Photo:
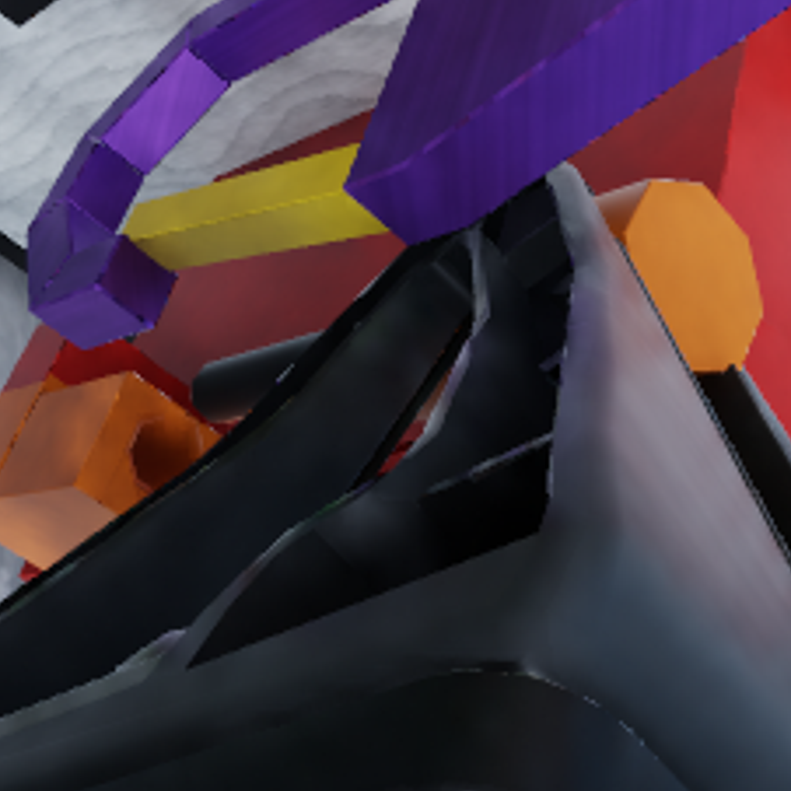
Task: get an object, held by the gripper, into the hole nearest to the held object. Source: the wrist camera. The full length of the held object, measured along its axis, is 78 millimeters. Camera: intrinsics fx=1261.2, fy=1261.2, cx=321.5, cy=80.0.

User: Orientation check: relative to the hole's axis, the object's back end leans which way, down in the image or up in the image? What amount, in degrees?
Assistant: 0°

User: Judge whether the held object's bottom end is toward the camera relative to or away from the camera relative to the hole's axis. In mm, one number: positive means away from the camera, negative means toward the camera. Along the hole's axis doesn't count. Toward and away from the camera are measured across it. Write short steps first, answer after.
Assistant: Leading end at (201, 396), hole at (166, 453)
Gap along the axis ≈ 10.1 mm
Pushed straight in, it lands at (156, 407)
Its miss has a component of 1.1 px toward the camera
Scale that way ≈ 6.47 px/mm
Offset = 1.1 / 6.47 = 0.2 mm
Answer: -0.2

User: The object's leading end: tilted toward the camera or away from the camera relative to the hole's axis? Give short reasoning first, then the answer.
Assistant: If it were straight, the object would be seen about 36° from end-on
It's seen about 30° from end-on
Its back end leans 36 - 30 = 6° toward the camera, so its leading end points away from the camera
Answer: Away

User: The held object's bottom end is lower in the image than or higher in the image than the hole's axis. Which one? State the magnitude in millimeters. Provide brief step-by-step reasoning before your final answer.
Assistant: Leading end at (201, 396), hole at (166, 453)
Gap along the axis ≈ 10.1 mm
Pushed straight in, it lands at (156, 407)
Its miss has a component of 46.9 px up in the image
Scale that way ≈ 7.94 px/mm
Offset = 46.9 / 7.94 = 5.9 mm
Answer: Higher, 5.9 mm

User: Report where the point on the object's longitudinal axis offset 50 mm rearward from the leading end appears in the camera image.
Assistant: (462, 331)

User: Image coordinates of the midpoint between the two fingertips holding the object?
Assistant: (576, 269)

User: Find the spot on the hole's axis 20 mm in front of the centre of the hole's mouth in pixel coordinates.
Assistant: (261, 435)

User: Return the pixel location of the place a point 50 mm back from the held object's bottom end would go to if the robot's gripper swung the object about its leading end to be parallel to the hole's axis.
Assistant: (499, 323)
